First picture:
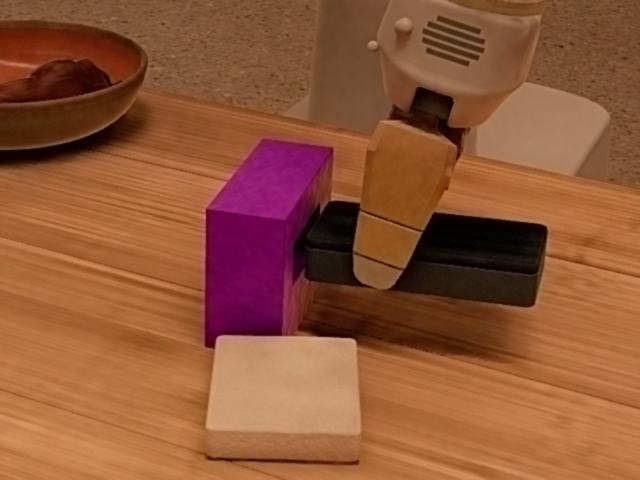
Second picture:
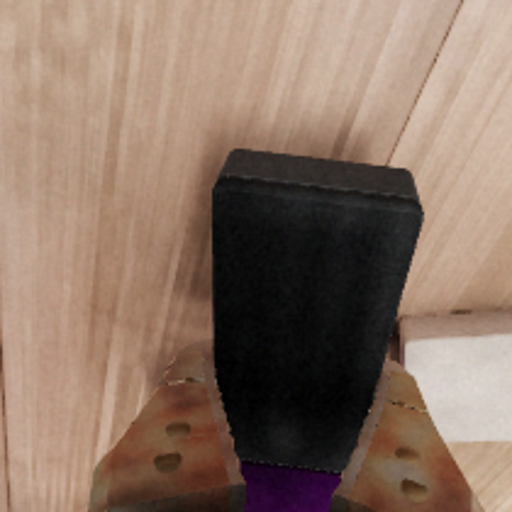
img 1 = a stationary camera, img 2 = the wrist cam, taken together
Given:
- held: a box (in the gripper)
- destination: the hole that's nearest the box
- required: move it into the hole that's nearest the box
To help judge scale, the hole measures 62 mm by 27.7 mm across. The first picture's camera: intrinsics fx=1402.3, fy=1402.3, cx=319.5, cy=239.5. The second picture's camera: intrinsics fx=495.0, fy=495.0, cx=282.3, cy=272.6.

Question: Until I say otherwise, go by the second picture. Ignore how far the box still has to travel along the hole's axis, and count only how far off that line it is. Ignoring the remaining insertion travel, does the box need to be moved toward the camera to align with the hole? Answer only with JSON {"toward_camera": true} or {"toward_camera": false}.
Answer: {"toward_camera": false}
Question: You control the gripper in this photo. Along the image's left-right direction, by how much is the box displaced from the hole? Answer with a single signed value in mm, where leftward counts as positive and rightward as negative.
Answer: +2.4 mm
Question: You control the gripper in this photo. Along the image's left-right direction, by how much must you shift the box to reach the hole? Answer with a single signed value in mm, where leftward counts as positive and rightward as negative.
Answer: -2.4 mm
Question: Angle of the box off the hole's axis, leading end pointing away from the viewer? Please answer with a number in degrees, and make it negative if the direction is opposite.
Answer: +1.0
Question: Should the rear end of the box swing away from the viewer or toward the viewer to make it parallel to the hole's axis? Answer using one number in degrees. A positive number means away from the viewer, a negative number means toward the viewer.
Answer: +1.0
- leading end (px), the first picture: (315, 238)
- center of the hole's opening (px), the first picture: (306, 243)
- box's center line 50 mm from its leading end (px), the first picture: (400, 249)
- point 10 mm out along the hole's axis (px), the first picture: (323, 246)
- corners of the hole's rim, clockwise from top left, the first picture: (320, 201), (318, 243), (292, 288), (293, 244)
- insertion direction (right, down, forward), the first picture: [-0.97, -0.14, 0.20]
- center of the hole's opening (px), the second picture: (292, 442)
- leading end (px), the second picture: (287, 441)
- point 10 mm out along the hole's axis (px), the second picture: (294, 429)
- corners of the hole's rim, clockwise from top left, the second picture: (230, 410), (357, 425), (361, 477), (220, 461)
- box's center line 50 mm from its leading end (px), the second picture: (297, 364)
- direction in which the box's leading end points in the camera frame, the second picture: [-0.08, 0.80, 0.60]
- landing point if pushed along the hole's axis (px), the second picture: (286, 447)
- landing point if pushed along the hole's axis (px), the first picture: (307, 237)
